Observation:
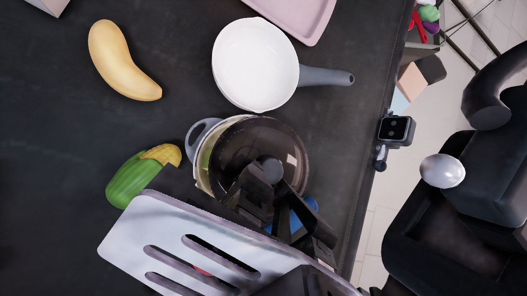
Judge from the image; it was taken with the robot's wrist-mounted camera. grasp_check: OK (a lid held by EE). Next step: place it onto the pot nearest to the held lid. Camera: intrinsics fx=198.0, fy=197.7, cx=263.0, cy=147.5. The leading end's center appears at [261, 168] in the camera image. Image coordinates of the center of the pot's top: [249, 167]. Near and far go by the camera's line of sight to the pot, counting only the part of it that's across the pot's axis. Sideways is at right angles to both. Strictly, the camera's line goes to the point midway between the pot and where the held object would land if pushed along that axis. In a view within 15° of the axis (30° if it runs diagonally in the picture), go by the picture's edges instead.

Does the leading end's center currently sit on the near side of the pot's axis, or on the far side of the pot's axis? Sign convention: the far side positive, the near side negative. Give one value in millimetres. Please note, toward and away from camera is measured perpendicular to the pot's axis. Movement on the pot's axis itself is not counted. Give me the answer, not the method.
12.3

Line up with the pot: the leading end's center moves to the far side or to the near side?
Near side

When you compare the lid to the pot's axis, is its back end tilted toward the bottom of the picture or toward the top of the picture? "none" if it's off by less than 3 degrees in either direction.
none

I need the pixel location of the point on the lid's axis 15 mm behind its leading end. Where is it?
[266, 169]

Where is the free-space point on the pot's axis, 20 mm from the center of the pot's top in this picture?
[254, 169]

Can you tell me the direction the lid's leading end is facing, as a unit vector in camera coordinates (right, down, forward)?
[-0.35, 0.02, 0.94]

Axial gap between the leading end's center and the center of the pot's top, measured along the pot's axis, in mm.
Unclear at this size: roughly 0 to 10 mm. A closer look would help.

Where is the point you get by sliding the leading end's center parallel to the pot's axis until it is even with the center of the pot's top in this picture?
[260, 168]
